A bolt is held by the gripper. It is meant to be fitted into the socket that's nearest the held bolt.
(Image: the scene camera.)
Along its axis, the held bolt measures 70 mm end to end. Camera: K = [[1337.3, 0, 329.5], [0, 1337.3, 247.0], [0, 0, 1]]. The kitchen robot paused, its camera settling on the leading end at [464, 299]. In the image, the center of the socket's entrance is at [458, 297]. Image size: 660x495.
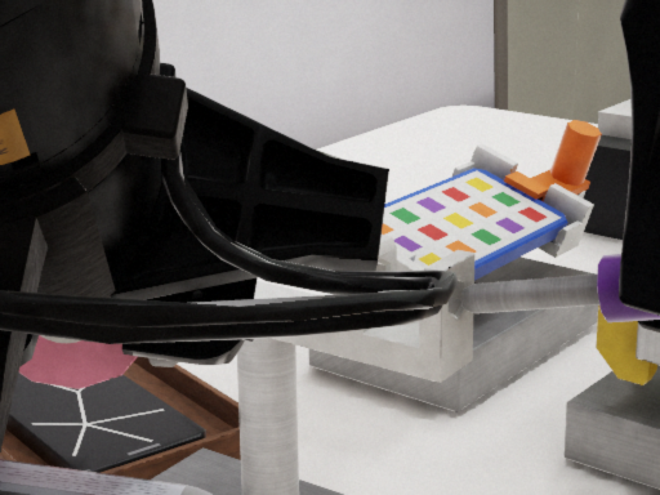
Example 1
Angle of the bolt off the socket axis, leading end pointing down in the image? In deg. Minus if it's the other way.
16
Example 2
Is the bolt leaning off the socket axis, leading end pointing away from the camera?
no
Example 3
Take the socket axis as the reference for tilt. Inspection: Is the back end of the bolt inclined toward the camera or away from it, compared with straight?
The back end is inclined 7° away from the camera.
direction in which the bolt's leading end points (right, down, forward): [-0.91, 0.09, 0.41]
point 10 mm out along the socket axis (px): [491, 304]
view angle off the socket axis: 63°
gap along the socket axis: 1.9 mm
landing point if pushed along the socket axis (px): [457, 298]
